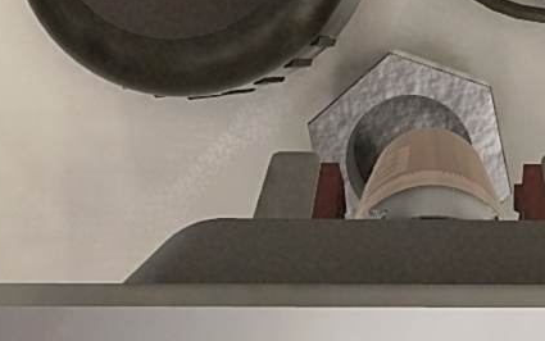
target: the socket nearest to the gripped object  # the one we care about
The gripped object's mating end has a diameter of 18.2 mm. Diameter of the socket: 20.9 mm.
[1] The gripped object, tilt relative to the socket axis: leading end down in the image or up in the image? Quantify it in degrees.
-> 1° up

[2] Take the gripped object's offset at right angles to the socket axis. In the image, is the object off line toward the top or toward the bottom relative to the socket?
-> Toward the bottom

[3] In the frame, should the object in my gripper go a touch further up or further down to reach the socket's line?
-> up
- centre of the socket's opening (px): (409, 159)
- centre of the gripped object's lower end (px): (429, 185)
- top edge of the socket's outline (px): (410, 94)
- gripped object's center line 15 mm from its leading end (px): (429, 202)
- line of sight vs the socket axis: 6°

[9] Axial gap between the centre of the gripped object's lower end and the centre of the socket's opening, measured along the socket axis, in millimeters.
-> Can't tell exactly when looking along the axis: about 2 to 21 mm. A look from the side would help.
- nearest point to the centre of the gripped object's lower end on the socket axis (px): (408, 165)
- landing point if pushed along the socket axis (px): (429, 177)
